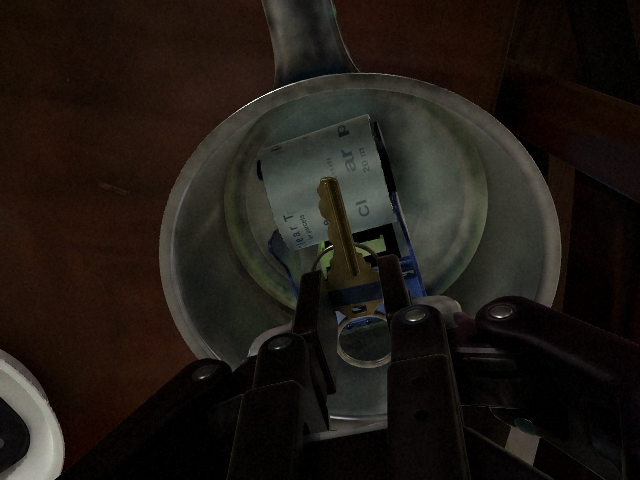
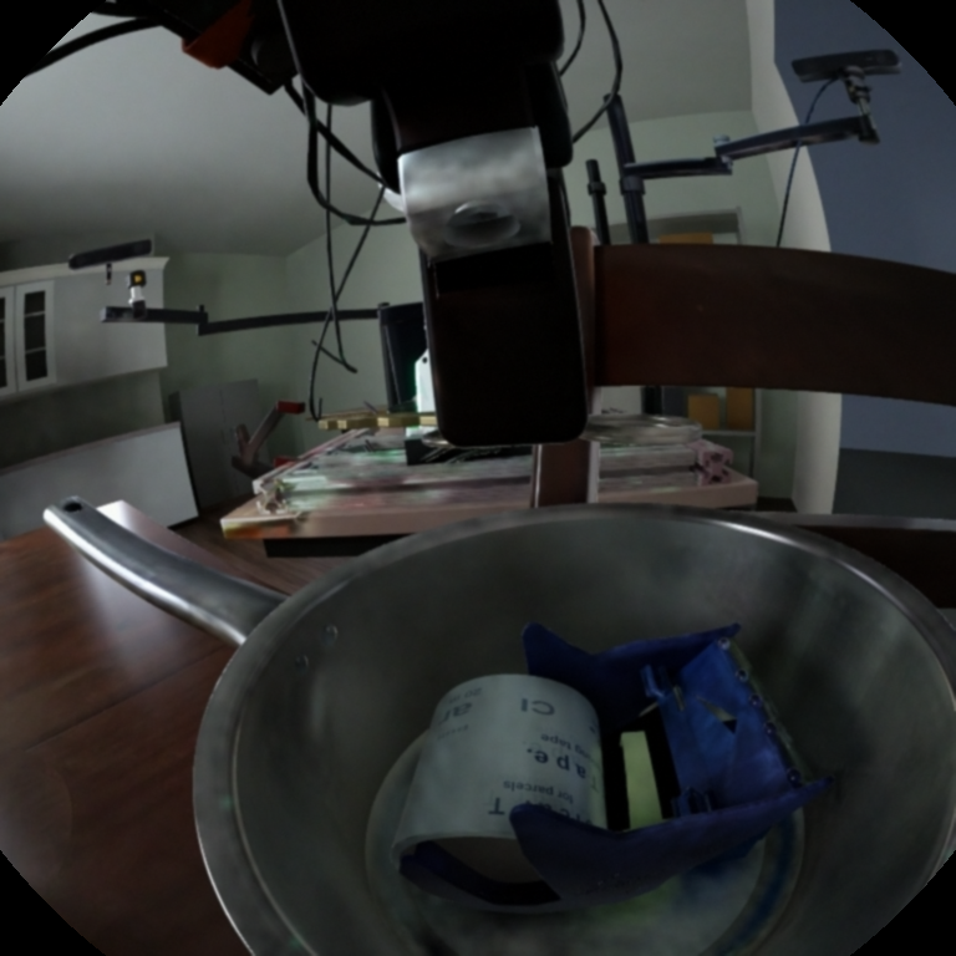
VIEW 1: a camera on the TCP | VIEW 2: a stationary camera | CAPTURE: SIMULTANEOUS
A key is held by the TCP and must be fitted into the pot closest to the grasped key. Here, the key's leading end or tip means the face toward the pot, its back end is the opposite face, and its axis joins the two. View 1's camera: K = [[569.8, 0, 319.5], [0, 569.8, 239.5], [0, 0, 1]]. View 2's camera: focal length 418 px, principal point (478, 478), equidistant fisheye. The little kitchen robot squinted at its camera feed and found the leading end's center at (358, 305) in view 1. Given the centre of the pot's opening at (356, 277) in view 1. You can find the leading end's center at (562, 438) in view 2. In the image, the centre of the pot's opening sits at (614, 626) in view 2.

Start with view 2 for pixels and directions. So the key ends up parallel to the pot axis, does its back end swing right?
no
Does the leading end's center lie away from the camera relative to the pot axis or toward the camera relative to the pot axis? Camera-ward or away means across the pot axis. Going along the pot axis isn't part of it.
away
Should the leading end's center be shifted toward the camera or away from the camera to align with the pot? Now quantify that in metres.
toward, 0.002 m
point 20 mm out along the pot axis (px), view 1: (357, 304)
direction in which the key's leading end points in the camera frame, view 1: [0.02, -0.45, 0.89]
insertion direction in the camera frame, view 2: [0.10, 0.97, 0.24]
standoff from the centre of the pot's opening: 0.036 m
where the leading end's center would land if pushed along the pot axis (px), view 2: (567, 621)
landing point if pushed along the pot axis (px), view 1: (356, 256)
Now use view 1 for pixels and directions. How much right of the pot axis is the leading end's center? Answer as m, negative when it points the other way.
0.000
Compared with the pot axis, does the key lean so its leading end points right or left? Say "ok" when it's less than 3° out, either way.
ok
